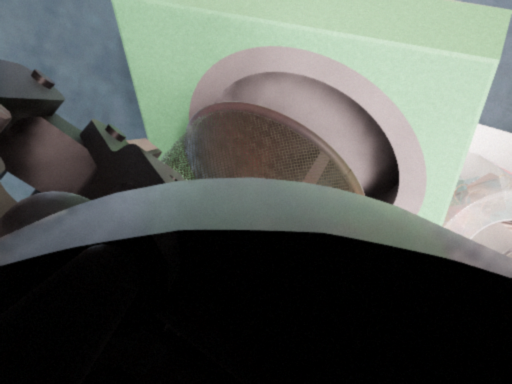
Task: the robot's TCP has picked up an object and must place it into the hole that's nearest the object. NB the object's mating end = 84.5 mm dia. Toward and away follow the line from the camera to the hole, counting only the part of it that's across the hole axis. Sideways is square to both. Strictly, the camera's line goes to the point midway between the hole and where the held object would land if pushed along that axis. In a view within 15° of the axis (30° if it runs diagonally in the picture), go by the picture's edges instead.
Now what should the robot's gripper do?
Swing the object's tail end 7° to the near side, pivoting on its leading end. Shift the object 3.9 mm right and 3.5 mm to the near side. Then guide it straight in.
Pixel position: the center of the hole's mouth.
[296, 163]
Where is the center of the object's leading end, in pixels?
[272, 184]
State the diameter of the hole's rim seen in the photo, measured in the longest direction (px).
206
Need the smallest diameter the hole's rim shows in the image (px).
145
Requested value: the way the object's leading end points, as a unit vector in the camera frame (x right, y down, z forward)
[0.50, -0.69, 0.52]
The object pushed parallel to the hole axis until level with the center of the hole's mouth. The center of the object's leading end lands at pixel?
[285, 163]
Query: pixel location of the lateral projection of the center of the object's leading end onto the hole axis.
[283, 184]
